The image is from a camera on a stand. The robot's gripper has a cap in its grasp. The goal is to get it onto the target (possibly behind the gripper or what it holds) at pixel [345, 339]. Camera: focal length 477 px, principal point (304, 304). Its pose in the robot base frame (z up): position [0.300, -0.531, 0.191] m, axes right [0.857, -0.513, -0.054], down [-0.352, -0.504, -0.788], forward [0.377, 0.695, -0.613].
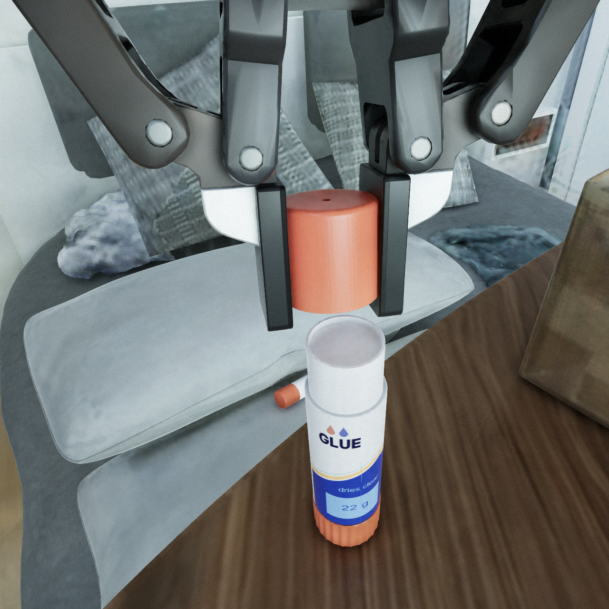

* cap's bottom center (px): (329, 292)
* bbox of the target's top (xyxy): [305, 314, 385, 368]
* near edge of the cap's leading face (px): (329, 314)
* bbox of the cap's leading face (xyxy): [281, 275, 378, 314]
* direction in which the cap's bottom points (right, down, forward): [0.06, 0.90, 0.42]
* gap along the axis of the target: 14.6 mm
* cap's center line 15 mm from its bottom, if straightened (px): (328, 246)
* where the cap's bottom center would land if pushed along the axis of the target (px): (330, 332)

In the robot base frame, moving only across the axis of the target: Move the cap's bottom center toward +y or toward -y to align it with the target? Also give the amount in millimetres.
5.0 mm -y

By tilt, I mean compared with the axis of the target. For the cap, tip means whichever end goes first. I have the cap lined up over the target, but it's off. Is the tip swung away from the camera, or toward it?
Toward the camera.

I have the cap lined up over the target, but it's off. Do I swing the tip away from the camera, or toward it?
Away from the camera.

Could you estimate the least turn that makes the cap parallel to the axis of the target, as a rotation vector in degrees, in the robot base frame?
[11, -6, 0]

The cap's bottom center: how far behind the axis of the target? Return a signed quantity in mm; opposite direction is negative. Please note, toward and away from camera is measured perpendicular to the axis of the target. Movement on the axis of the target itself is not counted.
3.3

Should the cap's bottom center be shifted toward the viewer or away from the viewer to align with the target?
toward

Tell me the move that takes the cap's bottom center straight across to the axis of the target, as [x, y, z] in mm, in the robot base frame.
[1.6, -5.0, 0.0]

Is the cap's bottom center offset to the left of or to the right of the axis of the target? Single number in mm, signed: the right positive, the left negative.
-4.1
